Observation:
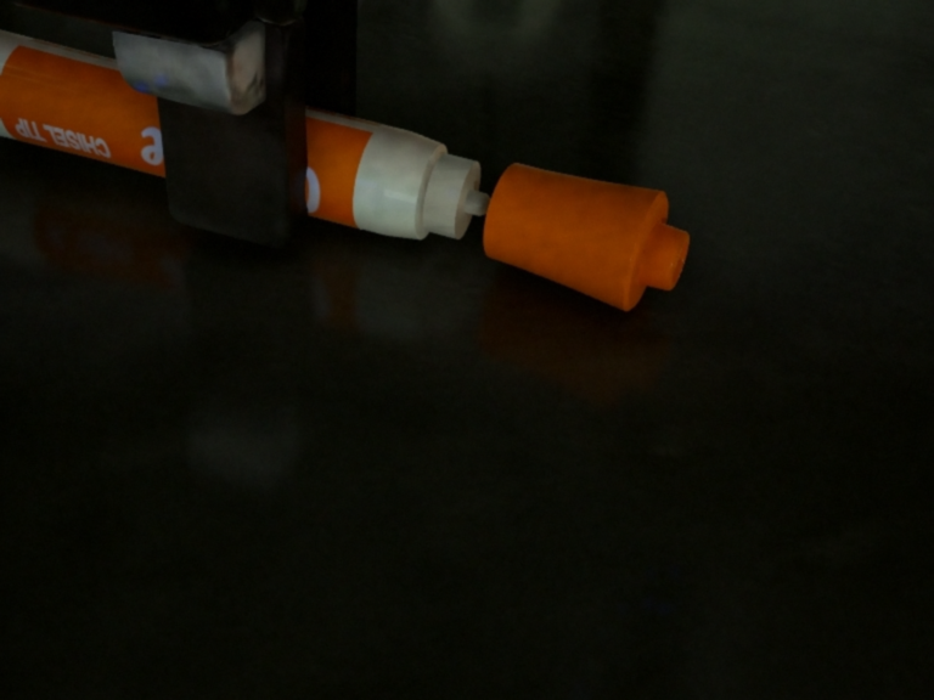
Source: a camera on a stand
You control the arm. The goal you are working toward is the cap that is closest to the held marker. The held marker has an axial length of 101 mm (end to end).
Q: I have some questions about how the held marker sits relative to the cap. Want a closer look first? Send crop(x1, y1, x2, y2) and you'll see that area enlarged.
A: crop(260, 20, 570, 330)
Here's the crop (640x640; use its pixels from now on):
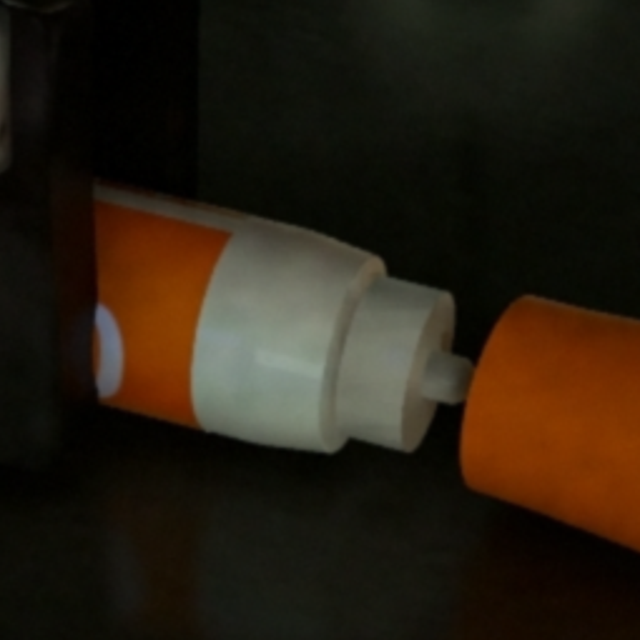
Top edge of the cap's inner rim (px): [529, 304]
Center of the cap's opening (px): [503, 393]
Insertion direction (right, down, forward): [0.90, 0.31, -0.31]
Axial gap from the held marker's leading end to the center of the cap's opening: 2.2 mm
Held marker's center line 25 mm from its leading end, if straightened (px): [194, 303]
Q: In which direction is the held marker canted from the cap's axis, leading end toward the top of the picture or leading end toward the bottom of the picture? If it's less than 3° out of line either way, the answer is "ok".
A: ok
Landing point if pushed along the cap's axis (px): [503, 393]
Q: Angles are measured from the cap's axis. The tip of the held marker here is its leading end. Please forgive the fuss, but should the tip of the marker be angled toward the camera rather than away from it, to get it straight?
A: Yes
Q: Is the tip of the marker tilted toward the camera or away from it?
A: away
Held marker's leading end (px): [476, 385]
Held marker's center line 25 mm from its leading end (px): [175, 309]
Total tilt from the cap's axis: 8°
